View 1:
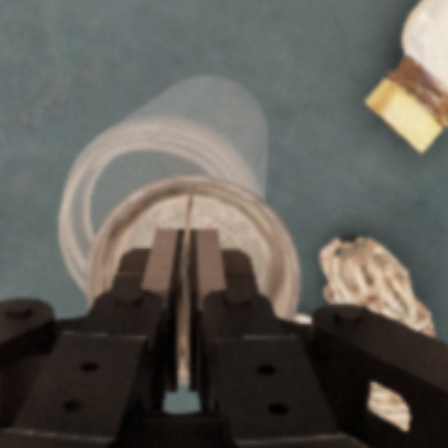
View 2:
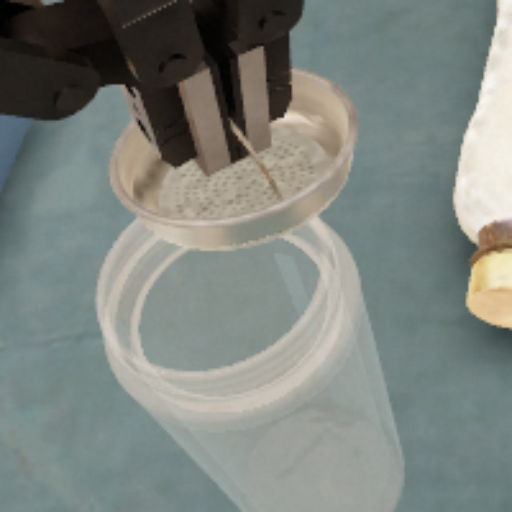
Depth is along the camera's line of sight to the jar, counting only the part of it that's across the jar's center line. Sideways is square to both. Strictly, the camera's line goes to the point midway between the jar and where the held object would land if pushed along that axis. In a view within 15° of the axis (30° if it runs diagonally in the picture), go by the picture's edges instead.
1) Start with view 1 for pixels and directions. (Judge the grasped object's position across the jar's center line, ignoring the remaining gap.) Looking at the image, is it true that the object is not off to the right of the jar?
No

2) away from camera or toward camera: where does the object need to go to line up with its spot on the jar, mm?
away from camera, 6.4 mm

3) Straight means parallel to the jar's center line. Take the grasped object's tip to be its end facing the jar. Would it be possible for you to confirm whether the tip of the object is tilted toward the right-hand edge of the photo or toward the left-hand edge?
It is tilted toward the left-hand edge.

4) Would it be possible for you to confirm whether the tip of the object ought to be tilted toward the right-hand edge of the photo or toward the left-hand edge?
It ought to be tilted toward the right-hand edge.

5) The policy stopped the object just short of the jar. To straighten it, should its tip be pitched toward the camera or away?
Its tip should be pitched toward the camera.

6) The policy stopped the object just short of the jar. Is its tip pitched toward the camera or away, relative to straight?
Its tip is pitched away from the camera.

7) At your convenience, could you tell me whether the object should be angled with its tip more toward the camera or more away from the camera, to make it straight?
Toward
